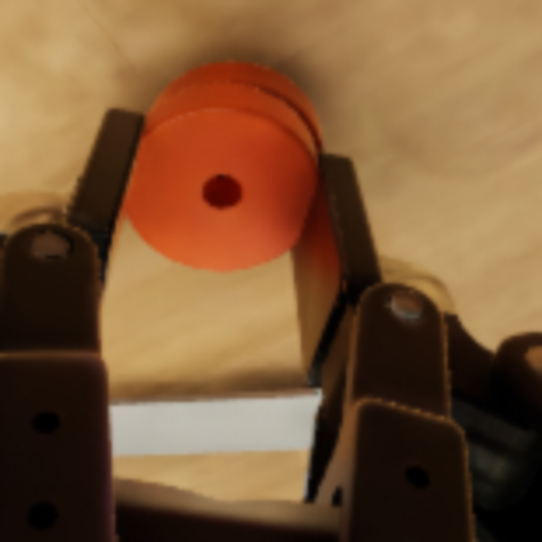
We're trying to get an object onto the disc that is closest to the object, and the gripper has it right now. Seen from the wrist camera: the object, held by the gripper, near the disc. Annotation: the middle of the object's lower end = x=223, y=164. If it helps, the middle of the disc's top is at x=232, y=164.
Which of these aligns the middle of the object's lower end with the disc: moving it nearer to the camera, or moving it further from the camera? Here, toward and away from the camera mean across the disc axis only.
Further
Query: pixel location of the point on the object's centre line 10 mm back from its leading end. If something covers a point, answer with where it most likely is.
x=221, y=194
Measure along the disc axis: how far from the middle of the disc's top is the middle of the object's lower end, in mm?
2.5 mm
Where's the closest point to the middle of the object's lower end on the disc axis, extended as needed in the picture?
x=231, y=172
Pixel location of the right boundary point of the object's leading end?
x=316, y=170
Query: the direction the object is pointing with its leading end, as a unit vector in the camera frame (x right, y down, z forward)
[-0.04, -0.45, 0.89]
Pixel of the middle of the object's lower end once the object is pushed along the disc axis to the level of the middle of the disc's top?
x=224, y=157
